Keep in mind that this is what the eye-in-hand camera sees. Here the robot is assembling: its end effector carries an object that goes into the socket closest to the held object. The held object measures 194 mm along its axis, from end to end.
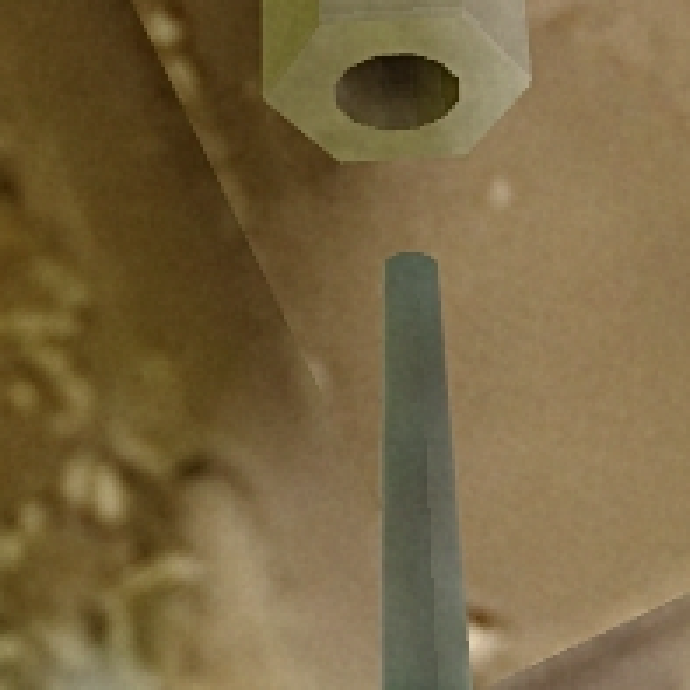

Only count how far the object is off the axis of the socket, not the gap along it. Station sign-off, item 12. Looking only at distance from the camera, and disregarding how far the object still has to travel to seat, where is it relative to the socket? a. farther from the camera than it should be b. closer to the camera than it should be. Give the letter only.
a

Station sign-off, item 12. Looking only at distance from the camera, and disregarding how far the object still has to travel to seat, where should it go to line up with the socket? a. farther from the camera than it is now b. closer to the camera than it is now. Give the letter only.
b

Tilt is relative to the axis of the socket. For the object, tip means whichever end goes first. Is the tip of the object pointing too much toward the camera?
No
